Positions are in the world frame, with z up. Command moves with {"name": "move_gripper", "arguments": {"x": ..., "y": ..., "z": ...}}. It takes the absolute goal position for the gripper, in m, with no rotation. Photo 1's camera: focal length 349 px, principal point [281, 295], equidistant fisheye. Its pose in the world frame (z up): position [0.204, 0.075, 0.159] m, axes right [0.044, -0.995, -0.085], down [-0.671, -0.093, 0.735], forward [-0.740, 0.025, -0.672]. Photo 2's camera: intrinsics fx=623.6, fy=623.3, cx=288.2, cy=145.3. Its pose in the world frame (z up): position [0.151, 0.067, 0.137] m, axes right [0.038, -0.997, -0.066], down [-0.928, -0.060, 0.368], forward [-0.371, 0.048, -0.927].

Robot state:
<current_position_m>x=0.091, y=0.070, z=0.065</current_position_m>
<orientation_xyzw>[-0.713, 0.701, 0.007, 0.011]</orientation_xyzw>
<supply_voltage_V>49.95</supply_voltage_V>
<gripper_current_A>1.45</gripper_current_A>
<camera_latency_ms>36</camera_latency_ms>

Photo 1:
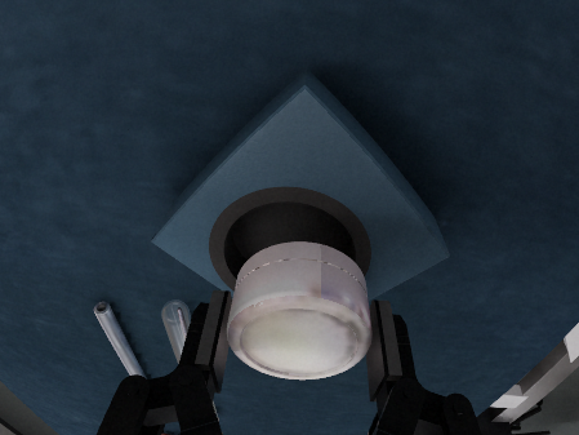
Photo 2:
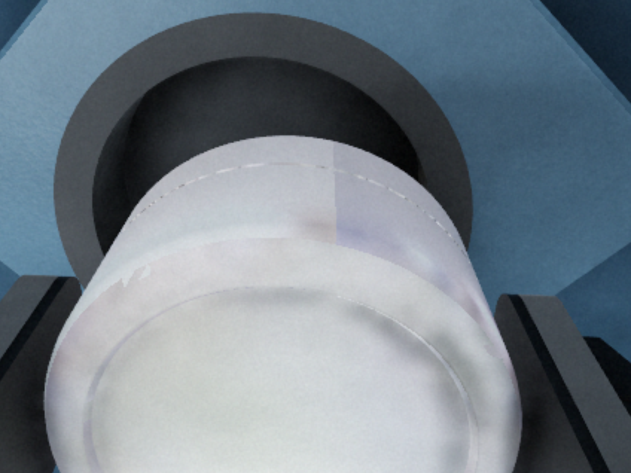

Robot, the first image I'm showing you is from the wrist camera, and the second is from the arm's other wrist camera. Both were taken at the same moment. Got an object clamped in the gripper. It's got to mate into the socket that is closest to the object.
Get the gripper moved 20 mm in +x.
{"name": "move_gripper", "arguments": {"x": 0.111, "y": 0.070, "z": 0.065}}
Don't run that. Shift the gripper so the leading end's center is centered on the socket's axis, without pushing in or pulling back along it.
{"name": "move_gripper", "arguments": {"x": 0.097, "y": 0.077, "z": 0.065}}
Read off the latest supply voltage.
49.95 V
